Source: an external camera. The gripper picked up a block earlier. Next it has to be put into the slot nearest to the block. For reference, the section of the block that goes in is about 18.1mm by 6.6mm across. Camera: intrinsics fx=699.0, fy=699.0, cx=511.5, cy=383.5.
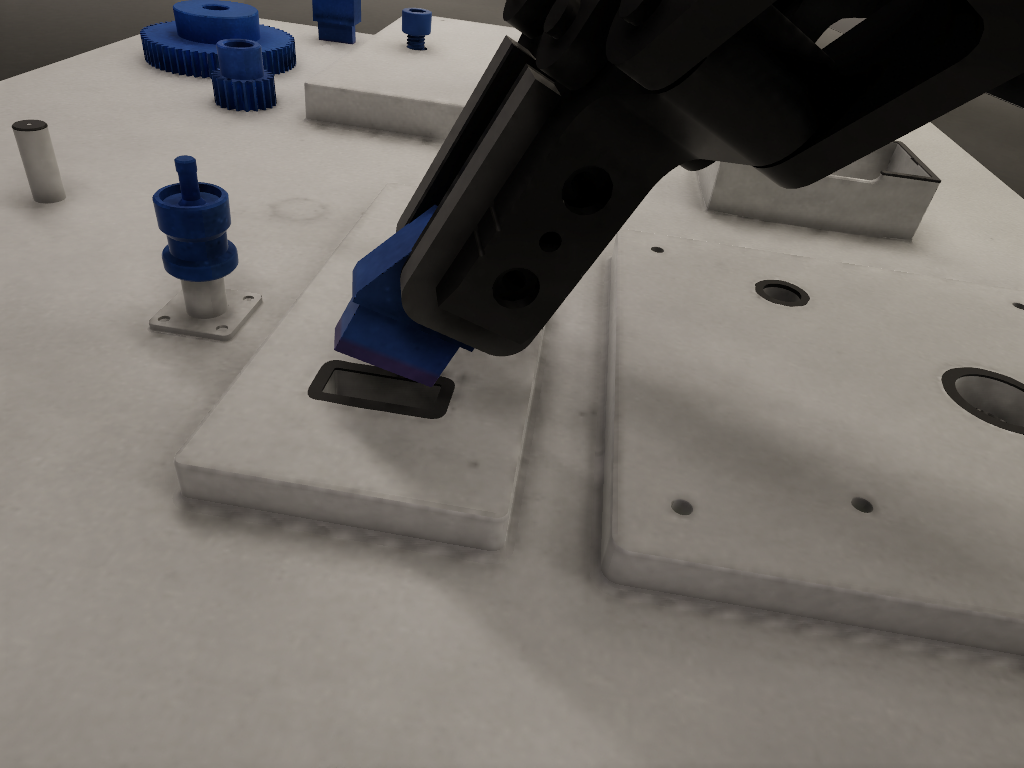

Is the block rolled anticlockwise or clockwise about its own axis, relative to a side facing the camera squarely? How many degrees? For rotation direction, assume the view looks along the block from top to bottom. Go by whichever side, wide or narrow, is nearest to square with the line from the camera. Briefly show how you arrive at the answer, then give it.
Across its bottom, its midline runs from (333, 339) to (429, 376)
Square to the camera, that would run from (337, 330) to (428, 386)
So it's rolled about 20° anticlockwise
=> 20° anticlockwise
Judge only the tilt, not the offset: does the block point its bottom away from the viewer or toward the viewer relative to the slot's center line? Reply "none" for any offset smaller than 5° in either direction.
none
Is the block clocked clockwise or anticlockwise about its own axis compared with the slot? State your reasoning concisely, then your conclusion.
Across its bottom, its midline runs from (333, 339) to (429, 376)
Matched to the slot, that would run from (336, 330) to (429, 385)
So it's rolled about 18° anticlockwise
=> Anticlockwise
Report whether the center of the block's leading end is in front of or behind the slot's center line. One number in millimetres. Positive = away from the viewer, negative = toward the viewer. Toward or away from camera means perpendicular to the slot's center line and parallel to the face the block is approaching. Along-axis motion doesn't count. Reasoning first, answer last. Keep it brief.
Bottom at (383, 358), slot at (382, 388)
Gap along the axis ≈ 6.1 mm
Pushed straight in, it lands at (383, 387)
Its miss has a component of 1.1 px away from the viewer
Scale that way ≈ 3.51 px/mm
Offset = 1.1 / 3.51 = 0.3 mm
=> 0.3
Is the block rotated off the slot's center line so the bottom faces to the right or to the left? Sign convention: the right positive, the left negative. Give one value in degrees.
-27
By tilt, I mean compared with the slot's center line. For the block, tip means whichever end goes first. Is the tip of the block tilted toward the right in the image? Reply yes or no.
no
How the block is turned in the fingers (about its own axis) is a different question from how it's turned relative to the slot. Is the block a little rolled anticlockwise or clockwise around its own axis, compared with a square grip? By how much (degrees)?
1° anticlockwise
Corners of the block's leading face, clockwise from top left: (334, 328), (428, 365), (431, 388), (333, 350)
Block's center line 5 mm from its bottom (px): (397, 336)
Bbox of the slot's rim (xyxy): [320, 366, 442, 410]
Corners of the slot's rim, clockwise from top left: (334, 366), (442, 384), (433, 410), (320, 392)
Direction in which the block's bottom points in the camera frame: [-0.54, 0.72, 0.44]
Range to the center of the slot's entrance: 12.4 cm
